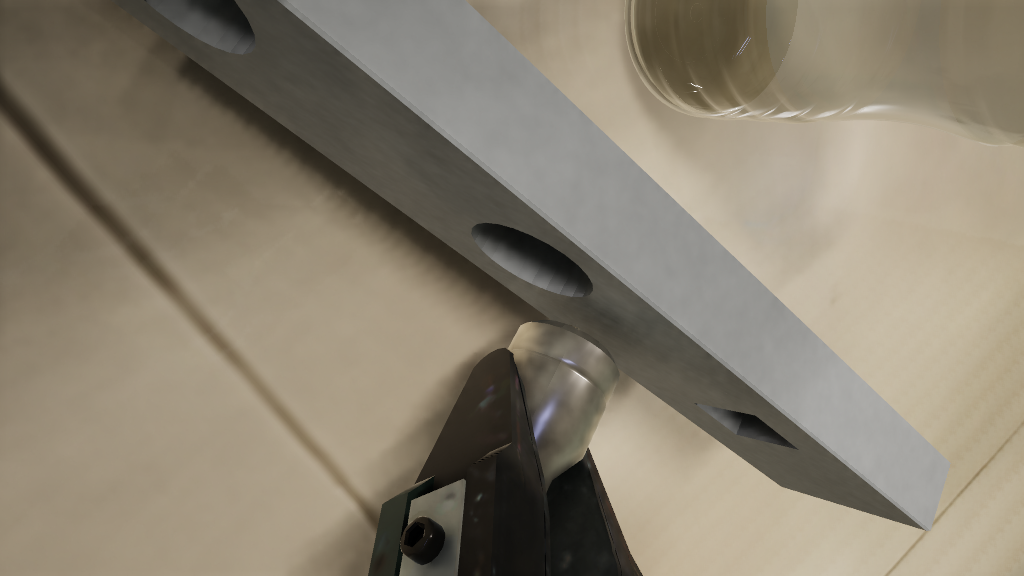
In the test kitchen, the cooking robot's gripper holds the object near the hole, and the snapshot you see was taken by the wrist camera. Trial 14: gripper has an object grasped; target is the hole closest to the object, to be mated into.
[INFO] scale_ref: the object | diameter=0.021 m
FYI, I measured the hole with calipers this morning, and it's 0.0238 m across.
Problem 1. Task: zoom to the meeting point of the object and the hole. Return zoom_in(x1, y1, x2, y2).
zoom_in(390, 130, 750, 490)
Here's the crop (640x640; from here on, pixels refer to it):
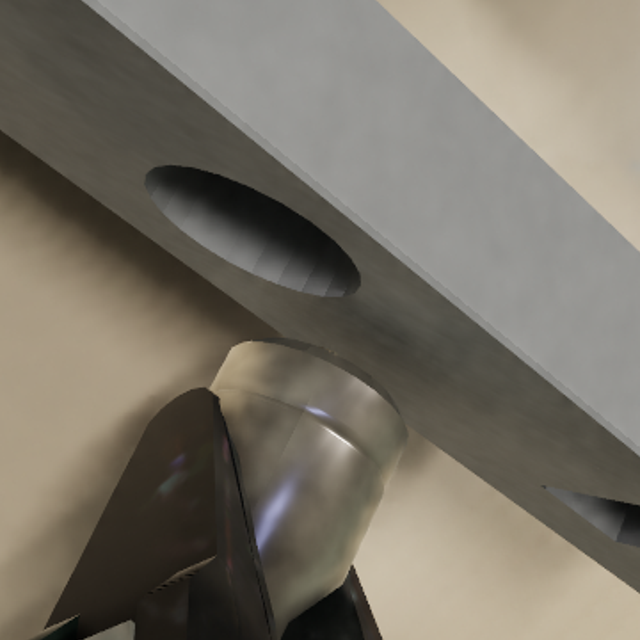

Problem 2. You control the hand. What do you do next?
Swing the object's back end 9° away from the camera, pivoting on its leading end. Move the object 13.7 mm left and 12.9 mm towards the camera. Then slide it straight in.

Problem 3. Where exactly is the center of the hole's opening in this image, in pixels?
(251, 234)

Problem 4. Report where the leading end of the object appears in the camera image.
(323, 383)

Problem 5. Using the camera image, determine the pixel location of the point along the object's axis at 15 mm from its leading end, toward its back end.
(262, 505)

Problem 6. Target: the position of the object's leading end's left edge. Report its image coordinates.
(240, 339)

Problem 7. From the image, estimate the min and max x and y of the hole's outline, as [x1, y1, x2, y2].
[144, 164, 361, 297]

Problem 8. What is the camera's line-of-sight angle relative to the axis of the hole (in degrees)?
72°

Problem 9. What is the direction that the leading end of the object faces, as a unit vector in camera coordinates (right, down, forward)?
[0.45, -0.79, 0.41]

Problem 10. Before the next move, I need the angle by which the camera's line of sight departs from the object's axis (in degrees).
68°

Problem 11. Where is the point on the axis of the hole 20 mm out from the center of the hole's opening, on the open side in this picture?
(156, 411)

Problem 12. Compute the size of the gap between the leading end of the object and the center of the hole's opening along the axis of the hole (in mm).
7.1 mm

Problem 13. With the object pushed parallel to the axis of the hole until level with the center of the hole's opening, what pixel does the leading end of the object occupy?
(351, 327)

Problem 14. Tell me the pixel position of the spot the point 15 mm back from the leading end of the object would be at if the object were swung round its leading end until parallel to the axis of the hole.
(261, 509)

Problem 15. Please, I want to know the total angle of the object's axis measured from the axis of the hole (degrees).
9°
